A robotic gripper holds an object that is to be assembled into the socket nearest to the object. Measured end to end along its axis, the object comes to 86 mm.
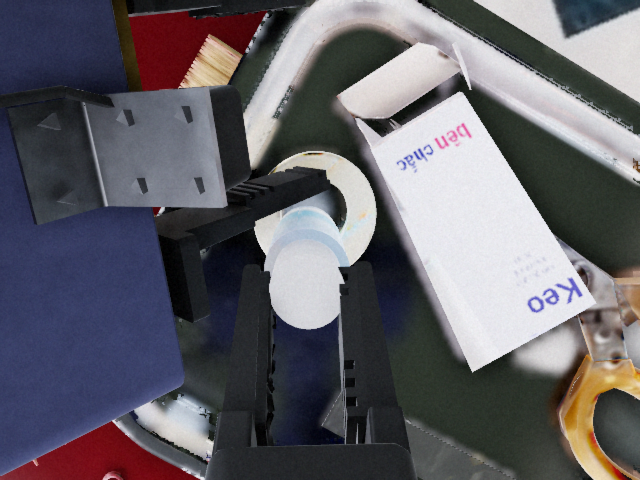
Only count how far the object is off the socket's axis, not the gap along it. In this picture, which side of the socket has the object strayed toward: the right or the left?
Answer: It has strayed toward the left.

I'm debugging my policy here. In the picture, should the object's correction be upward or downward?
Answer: Upward

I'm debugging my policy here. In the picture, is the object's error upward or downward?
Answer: Downward
